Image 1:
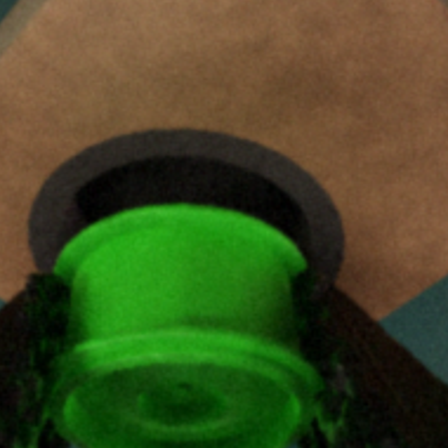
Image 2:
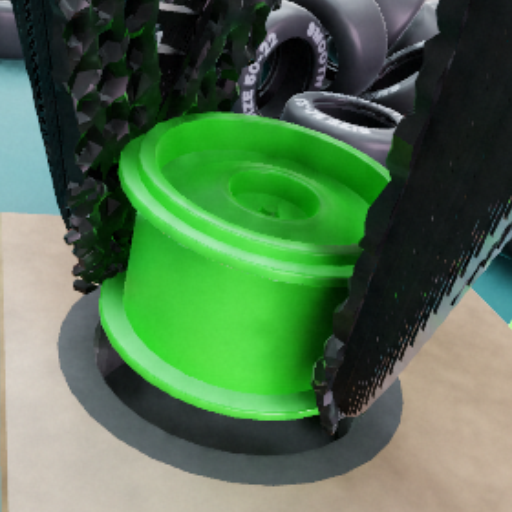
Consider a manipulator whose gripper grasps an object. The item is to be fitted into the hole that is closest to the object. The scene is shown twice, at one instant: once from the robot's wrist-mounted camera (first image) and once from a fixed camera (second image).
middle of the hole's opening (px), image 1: (184, 255)
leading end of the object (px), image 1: (181, 283)
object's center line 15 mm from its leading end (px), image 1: (181, 375)
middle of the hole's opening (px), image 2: (235, 353)
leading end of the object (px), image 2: (236, 326)
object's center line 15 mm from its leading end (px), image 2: (265, 226)
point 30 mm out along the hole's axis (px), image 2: (290, 134)
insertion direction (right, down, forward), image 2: [-0.21, 0.84, 0.50]
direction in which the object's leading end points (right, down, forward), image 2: [-0.23, 0.80, 0.56]
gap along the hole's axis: 4.5 mm
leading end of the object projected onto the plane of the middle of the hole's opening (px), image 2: (229, 354)
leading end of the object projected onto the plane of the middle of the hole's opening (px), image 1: (182, 260)
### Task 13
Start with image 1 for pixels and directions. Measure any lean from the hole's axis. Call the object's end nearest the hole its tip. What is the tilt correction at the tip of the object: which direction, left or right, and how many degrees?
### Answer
Right, 4°
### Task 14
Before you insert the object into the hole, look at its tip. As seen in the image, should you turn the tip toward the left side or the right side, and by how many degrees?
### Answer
The right side, 4 degrees
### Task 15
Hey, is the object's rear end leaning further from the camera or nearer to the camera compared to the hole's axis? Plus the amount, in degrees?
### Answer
3° further
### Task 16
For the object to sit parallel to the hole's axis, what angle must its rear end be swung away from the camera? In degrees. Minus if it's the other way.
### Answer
-3
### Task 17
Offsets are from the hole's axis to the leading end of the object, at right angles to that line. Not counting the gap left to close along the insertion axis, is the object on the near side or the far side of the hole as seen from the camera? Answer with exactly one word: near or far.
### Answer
far
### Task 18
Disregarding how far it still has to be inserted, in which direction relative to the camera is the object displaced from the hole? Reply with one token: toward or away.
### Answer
away
